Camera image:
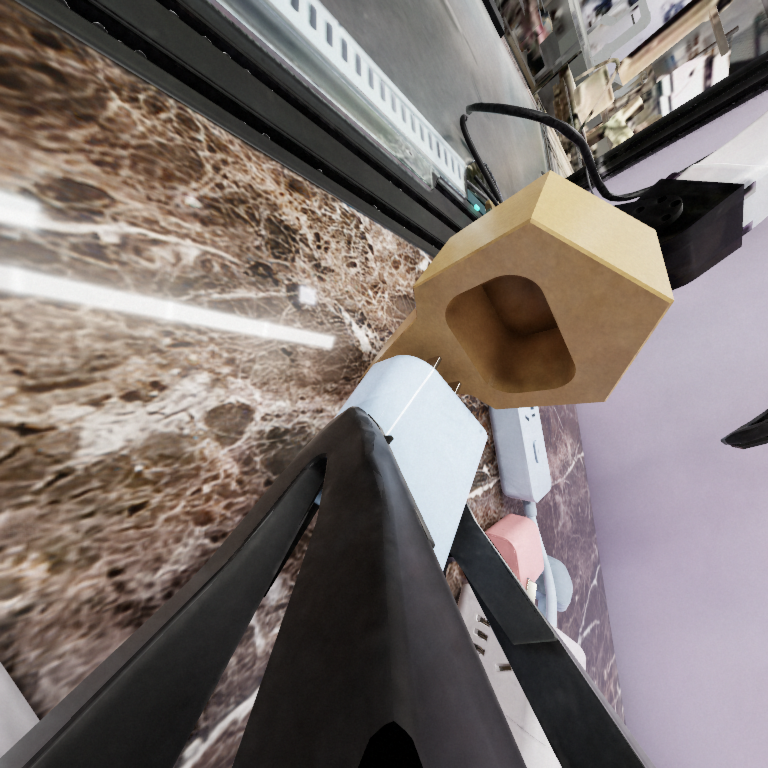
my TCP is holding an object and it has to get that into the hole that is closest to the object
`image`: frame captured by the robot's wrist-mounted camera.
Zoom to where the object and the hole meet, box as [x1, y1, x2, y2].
[300, 140, 660, 500]
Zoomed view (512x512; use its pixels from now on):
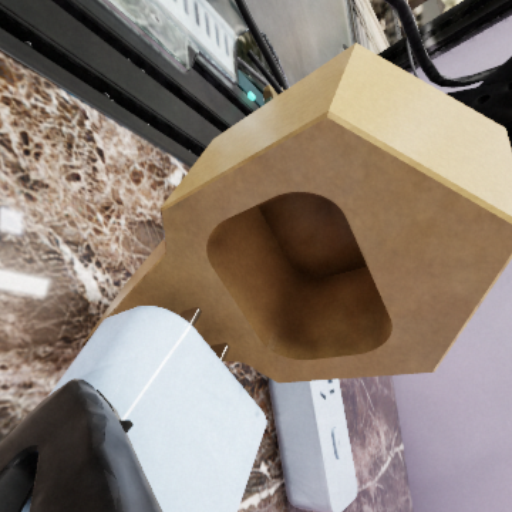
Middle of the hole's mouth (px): (295, 291)
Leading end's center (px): (206, 328)
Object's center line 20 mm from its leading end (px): (174, 390)
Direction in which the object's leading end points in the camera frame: [0.48, -0.72, 0.50]
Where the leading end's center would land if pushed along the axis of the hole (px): (214, 310)
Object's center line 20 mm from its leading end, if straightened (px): (176, 390)

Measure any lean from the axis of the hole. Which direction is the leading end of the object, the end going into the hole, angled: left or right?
right

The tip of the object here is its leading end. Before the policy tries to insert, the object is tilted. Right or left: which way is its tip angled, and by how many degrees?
Right, 2 degrees

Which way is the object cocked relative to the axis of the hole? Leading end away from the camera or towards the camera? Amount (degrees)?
2° towards

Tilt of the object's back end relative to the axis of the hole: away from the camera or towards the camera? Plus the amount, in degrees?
2° away

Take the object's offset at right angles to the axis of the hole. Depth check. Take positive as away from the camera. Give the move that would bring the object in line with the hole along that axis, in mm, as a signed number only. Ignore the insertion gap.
-13.7

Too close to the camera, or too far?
Too far.

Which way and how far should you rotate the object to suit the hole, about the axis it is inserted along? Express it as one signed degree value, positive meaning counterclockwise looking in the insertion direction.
-3°

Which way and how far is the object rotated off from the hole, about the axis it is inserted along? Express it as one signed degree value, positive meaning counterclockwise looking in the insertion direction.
+3°

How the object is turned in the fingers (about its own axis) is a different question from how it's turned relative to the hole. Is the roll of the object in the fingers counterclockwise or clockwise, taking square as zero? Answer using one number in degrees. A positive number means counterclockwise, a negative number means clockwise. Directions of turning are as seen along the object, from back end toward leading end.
4
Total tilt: 2°
